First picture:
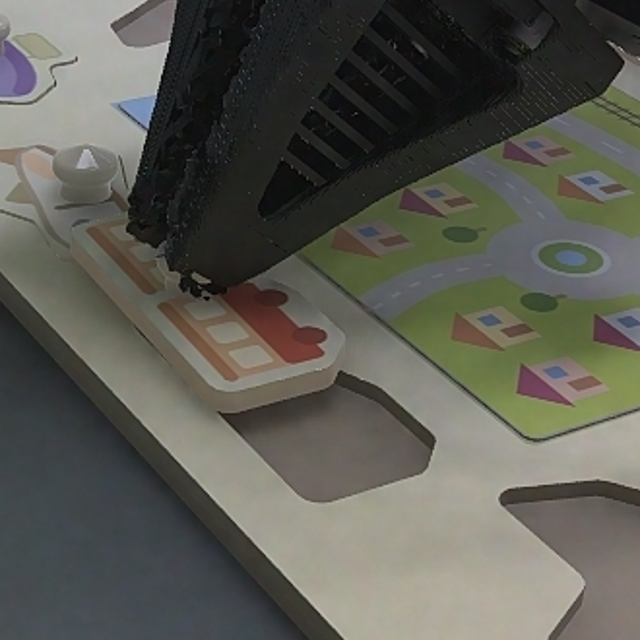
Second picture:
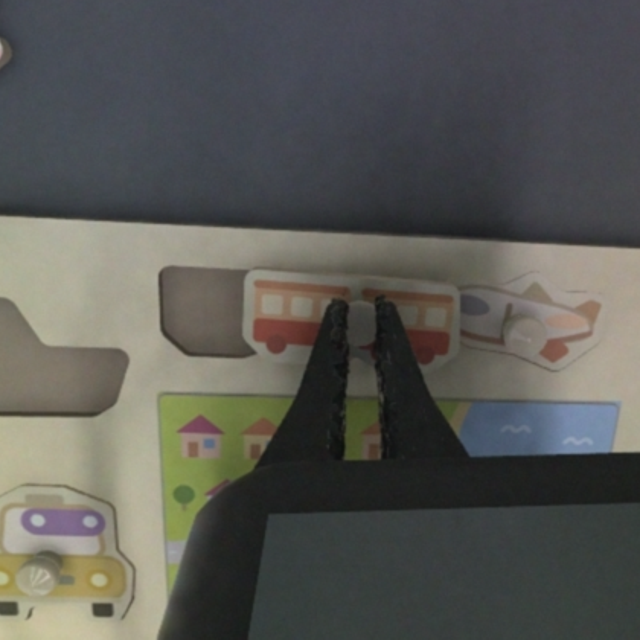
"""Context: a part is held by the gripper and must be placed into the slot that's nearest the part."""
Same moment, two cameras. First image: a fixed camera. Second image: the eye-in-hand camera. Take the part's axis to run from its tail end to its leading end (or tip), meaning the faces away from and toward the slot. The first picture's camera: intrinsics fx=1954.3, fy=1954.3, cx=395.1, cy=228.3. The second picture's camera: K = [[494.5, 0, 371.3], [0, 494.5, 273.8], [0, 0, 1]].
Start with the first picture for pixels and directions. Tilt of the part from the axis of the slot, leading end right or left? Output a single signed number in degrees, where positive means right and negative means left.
+1
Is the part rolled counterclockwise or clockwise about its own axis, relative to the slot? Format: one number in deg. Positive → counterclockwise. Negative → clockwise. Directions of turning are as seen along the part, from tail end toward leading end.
-1
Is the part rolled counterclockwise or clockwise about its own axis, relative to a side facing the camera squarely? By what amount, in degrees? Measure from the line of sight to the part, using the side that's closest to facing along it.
Counterclockwise, 27°
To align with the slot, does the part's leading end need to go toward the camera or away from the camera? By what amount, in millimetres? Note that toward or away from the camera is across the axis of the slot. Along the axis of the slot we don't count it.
Toward, 20.9 mm
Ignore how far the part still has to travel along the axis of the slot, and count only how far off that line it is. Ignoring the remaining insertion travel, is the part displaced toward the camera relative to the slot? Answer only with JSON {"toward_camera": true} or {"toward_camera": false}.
{"toward_camera": false}
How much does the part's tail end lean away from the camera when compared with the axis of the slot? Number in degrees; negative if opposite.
-1
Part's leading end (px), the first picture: x=206, y=306
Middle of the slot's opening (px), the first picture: x=284, y=384
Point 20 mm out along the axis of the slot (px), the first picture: x=291, y=276
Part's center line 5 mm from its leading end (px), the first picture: x=207, y=281
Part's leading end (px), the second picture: x=353, y=319
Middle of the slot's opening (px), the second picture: x=268, y=316
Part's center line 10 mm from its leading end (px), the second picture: x=354, y=330
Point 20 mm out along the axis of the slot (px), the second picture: x=256, y=341
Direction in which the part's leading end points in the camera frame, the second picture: [-0.05, -0.22, 0.97]
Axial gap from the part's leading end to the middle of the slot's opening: 1.8 mm
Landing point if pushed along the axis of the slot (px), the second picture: x=353, y=317
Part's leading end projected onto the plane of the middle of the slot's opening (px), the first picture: x=205, y=316
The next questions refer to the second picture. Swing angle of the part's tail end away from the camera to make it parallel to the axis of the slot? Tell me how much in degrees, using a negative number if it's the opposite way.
+1
